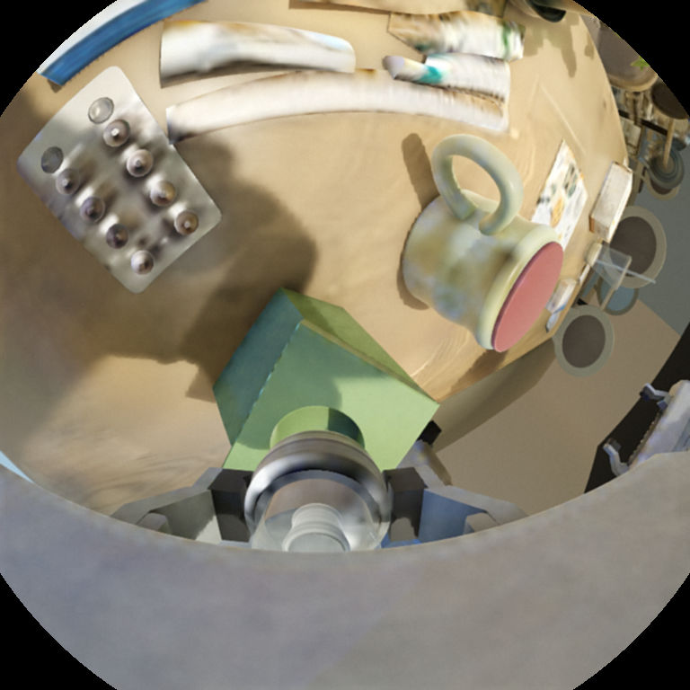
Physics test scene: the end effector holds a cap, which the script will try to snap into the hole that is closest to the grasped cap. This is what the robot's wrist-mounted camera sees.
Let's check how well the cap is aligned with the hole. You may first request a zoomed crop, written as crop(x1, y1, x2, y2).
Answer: crop(190, 350, 470, 630)
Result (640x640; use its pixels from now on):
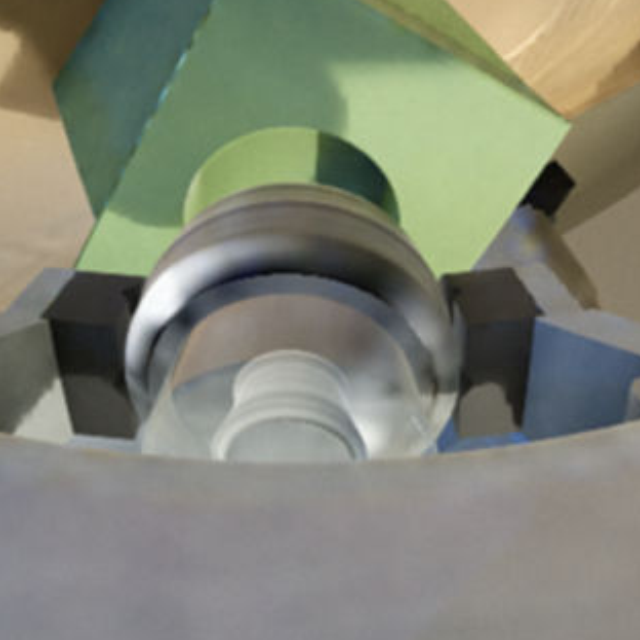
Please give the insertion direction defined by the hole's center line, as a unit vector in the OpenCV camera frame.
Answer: [-0.07, -0.14, 0.99]
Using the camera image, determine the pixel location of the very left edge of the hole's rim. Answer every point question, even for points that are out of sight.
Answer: [183, 220]
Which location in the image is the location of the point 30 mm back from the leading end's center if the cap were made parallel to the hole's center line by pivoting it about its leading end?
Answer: [292, 460]
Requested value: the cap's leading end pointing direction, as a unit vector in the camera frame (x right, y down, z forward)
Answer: [-0.07, -0.01, 1.00]
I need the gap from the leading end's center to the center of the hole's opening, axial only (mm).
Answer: 32.6 mm
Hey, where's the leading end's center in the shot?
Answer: [294, 306]
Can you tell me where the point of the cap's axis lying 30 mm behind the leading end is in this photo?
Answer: [290, 436]
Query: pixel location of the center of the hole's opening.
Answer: [291, 227]
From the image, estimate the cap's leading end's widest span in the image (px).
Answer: 271 px
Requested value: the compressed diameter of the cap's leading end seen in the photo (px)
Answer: 231 px
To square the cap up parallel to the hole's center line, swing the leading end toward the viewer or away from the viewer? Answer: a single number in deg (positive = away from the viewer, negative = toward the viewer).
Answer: -7
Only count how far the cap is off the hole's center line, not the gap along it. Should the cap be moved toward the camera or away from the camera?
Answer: away from the camera
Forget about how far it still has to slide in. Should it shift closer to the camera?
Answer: No
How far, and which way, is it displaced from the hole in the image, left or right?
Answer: 0.9 mm right
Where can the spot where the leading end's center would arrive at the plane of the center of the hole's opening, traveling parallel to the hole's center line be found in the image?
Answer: [297, 207]
